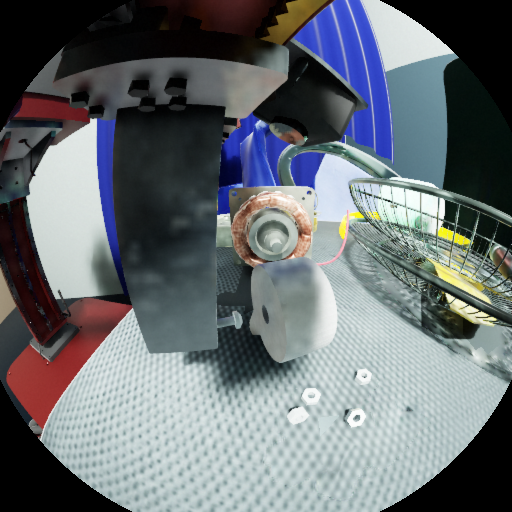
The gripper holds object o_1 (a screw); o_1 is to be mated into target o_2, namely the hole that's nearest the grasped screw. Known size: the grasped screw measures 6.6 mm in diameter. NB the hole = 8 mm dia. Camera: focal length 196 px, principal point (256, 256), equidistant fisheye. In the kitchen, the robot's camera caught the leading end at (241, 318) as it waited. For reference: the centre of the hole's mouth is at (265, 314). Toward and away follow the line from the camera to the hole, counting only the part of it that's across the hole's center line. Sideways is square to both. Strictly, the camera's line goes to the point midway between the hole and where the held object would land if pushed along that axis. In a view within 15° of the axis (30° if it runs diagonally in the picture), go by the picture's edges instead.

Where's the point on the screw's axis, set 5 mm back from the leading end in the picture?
(228, 321)
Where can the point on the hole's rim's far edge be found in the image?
(262, 315)
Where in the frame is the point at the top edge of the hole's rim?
(263, 304)
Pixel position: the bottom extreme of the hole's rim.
(267, 324)
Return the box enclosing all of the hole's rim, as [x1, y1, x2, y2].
[262, 304, 268, 324]
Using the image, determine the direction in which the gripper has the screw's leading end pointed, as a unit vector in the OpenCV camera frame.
[0.95, -0.15, 0.28]
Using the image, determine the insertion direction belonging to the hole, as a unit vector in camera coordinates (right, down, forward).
[0.95, -0.14, 0.27]
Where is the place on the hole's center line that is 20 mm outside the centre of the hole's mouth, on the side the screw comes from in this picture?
(215, 324)
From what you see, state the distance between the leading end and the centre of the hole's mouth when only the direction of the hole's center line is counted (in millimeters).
10.1 mm
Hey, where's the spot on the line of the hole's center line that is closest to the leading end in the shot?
(240, 319)
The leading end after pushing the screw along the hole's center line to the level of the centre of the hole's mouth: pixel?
(267, 313)
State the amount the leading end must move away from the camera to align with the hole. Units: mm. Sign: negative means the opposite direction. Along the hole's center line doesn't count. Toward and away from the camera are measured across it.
+3.0
